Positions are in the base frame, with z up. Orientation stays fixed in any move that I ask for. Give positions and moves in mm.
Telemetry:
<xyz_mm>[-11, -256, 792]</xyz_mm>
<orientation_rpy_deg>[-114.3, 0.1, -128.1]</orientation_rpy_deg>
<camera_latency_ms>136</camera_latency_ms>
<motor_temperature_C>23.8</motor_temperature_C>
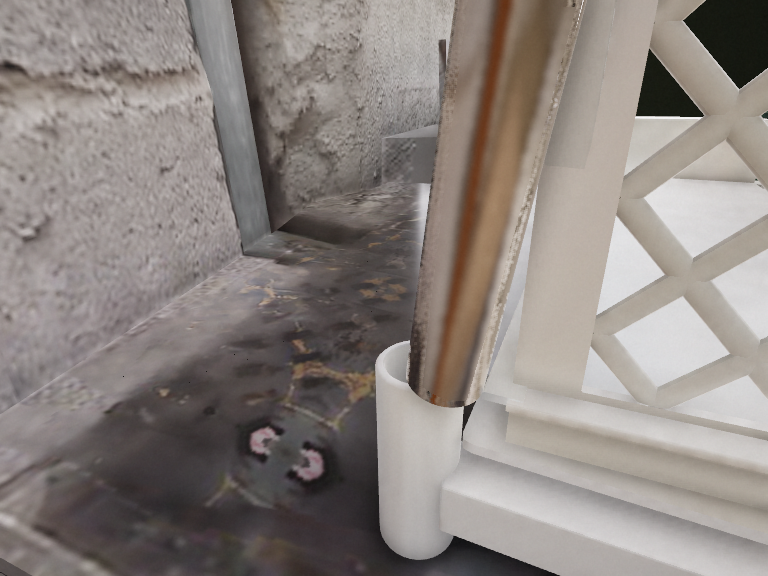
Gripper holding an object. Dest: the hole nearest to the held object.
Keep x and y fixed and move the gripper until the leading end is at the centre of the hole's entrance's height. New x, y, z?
[-11, -256, 789]
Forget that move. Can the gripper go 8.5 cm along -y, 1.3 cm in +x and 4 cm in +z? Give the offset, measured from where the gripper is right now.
[13, -85, 40]
